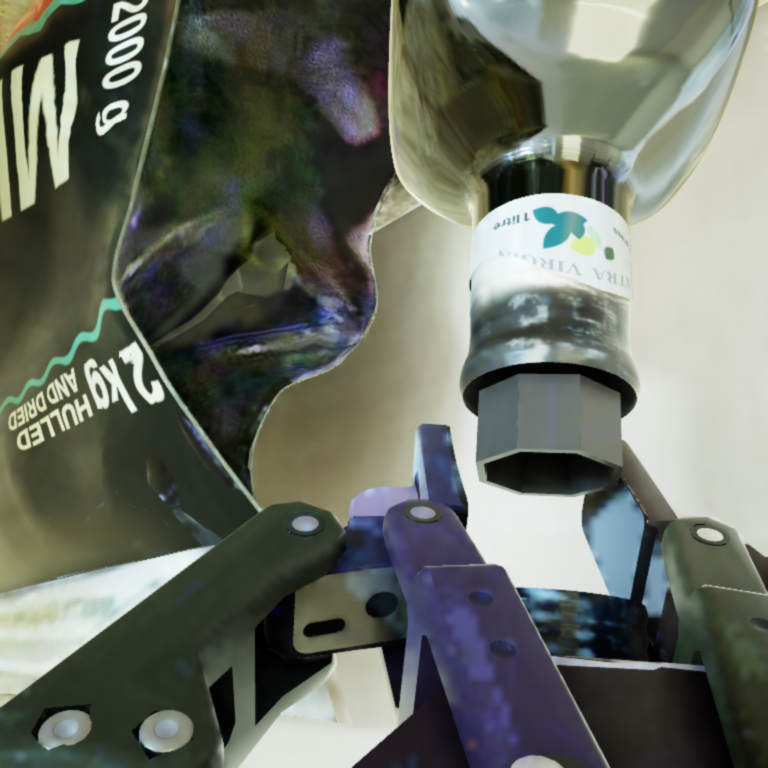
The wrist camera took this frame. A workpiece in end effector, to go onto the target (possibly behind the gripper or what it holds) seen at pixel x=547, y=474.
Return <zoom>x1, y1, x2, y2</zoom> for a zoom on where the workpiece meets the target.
<zoom>410, 390, 680, 660</zoom>
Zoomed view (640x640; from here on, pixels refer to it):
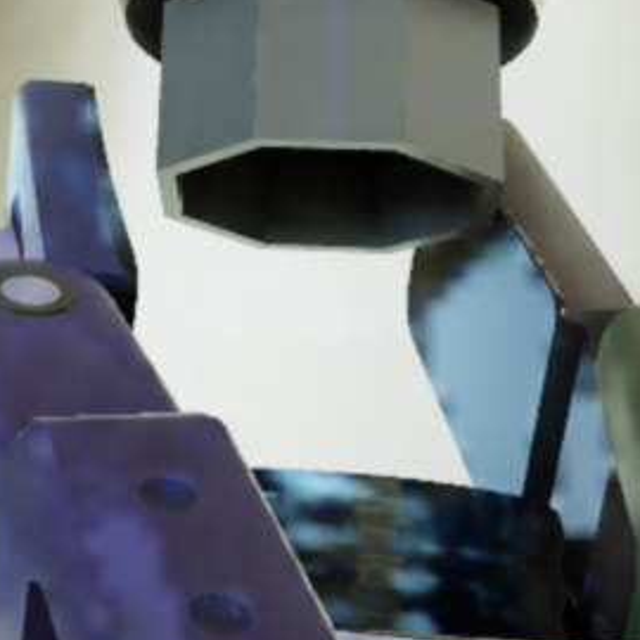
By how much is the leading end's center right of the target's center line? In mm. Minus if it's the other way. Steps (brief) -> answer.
Leading end at (324, 502), target at (325, 201)
Gap along the axis ≈ 22.3 mm
Pushed straight on, it lands at (327, 204)
Its miss has a component of 1.9 px right
Scale that way ≈ 13.39 px/mm
Offset = 1.9 / 13.39 = 0.1 mm
Answer: 0.1
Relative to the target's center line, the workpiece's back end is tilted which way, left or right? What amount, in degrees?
0 degrees
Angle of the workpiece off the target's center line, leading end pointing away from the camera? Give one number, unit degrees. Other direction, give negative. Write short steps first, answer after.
If it were straight, the workpiece would be seen about 79° from end-on
It's seen about 83° from end-on
Its back end leans 83 - 79 = 4° away from the camera, so its leading end points toward the camera
Answer: -4
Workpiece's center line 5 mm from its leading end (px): (323, 574)
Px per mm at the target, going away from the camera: 4.4
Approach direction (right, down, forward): [0.10, -0.90, 0.42]
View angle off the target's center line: 71 degrees
